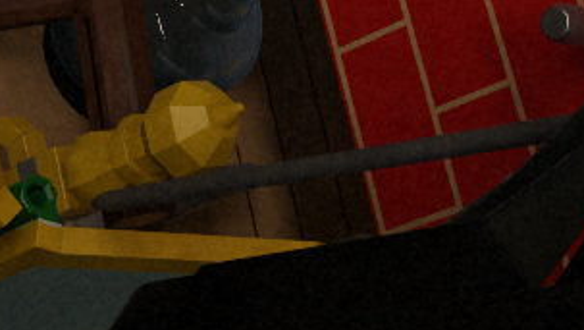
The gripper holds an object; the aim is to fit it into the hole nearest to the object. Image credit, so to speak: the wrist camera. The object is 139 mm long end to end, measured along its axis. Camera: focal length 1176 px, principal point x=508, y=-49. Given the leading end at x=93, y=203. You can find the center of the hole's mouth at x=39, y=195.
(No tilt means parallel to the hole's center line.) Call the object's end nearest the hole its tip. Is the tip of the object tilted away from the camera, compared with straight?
Yes

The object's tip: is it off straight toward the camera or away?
Away, by 5°.

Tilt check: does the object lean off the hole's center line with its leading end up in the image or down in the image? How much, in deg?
10 degrees up

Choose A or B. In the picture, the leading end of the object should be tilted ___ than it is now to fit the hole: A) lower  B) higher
A

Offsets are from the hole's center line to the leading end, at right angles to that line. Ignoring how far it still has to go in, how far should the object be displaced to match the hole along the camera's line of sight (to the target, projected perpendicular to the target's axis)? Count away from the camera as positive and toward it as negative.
+2.8 mm

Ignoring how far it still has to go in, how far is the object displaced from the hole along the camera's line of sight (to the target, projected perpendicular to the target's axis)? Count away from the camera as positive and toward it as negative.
-2.8 mm

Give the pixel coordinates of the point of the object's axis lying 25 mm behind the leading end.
x=185, y=188

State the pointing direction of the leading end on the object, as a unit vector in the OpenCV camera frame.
[-0.86, 0.21, 0.47]

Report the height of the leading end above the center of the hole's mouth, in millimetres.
15.7

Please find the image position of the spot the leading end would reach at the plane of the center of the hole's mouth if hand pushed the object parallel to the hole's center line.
x=40, y=226

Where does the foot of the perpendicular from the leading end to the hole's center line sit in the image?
x=92, y=171
